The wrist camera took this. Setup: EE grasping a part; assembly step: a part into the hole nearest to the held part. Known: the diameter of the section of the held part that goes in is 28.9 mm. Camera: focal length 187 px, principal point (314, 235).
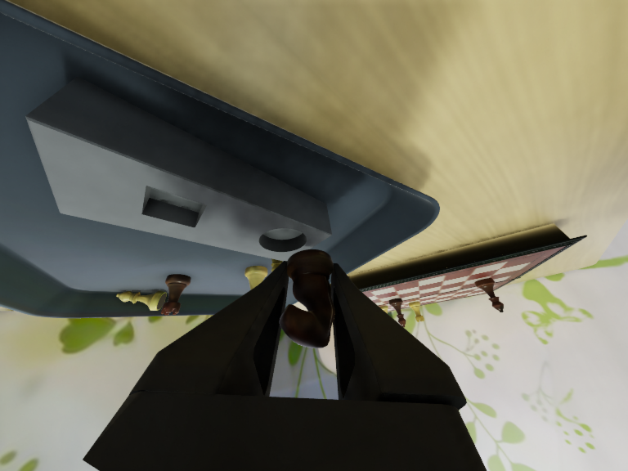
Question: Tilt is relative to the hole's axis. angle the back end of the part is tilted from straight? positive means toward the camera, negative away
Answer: +8.2°

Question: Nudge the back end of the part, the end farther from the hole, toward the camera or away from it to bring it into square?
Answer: Away from it

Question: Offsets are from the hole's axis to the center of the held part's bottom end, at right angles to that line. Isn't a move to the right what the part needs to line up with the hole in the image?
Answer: No

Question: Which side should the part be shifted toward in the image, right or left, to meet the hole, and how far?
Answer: Left, 16 mm

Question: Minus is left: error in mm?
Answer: 16 mm
